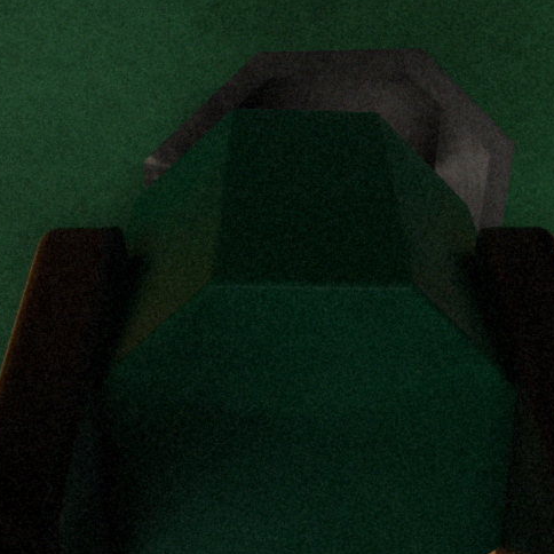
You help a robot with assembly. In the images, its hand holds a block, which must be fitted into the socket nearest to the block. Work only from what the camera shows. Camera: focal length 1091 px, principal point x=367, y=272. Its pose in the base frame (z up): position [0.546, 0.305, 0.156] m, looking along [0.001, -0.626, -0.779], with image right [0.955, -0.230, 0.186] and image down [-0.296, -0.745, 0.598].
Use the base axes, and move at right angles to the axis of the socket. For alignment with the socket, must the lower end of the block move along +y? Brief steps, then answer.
Move right ≈ 4.9 mm, along [1.00, -0.06, 0.00]
Move farther from the camera ≈ 3.0 mm, along [-0.06, -1.00, 0.00]
y: 4.9 × -0.06 + 3.0 × -1.0 = -3.3 mm
=> no
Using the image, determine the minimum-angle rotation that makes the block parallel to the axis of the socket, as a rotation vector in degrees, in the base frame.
[10, 5, 0]
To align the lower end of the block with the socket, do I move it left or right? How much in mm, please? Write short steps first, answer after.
Leading end at x=301, y=261, socket at x=332, y=216
Gap along the axis ≈ 11.4 mm
Pushed straight in, it lands at x=288, y=207
Its miss has a component of 39.7 px left
Scale that way ≈ 8.05 px/mm
Offset = 39.7 / 8.05 = 4.9 mm
=> right, 4.9 mm
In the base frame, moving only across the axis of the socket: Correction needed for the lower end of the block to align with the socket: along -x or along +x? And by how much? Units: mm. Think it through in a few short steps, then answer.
Move right ≈ 4.9 mm, along [1.00, -0.06, 0.00]
Move farther from the camera ≈ 3.0 mm, along [-0.06, -1.00, 0.00]
x: 4.9 × 1.0 + 3.0 × -0.06 = 4.7 mm
=> +x, 4.7 mm
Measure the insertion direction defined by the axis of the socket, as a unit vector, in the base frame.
[0.00, 0.00, -1.00]
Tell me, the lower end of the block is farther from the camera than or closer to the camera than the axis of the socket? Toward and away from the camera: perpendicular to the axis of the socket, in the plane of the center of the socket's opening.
closer
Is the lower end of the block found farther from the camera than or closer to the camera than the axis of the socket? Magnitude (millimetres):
closer, 3.0 mm
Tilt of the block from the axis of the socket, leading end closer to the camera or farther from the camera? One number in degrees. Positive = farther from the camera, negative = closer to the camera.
9
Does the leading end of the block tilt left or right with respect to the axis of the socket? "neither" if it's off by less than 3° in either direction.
right
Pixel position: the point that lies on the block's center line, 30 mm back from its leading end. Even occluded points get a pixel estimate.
x=305, y=418
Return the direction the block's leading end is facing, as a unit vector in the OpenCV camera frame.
[-0.06, -0.49, 0.87]
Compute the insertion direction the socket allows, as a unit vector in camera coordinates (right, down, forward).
[-0.19, -0.60, 0.78]
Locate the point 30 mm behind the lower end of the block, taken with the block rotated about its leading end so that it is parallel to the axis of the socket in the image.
x=345, y=450
